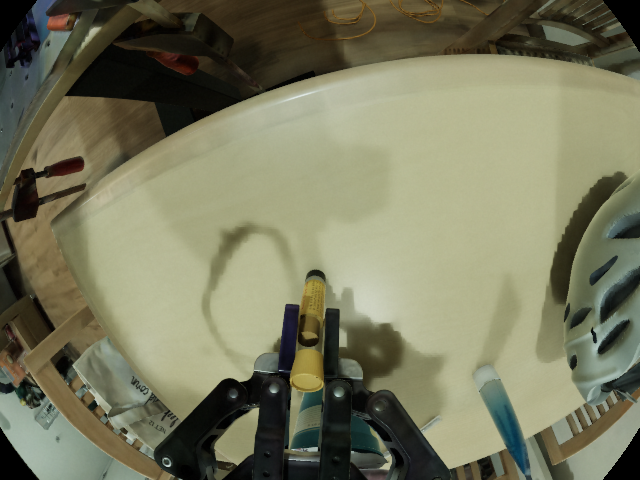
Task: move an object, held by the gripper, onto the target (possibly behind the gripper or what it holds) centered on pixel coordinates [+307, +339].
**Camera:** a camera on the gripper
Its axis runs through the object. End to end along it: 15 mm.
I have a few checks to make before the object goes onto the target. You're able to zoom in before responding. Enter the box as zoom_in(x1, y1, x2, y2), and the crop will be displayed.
zoom_in(250, 300, 350, 400)
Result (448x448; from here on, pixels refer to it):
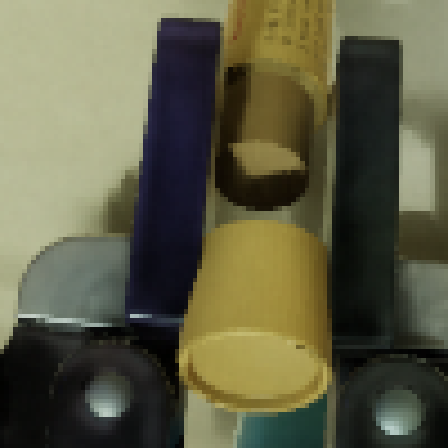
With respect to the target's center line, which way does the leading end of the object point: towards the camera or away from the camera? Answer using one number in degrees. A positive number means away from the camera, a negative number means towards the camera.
-1.7
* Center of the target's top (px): (259, 176)
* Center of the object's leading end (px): (262, 263)
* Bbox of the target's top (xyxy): [210, 141, 308, 209]
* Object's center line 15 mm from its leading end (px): (253, 373)
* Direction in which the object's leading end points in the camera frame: [0.03, -0.40, 0.92]
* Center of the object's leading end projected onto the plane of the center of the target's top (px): (272, 179)
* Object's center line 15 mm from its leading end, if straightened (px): (250, 370)
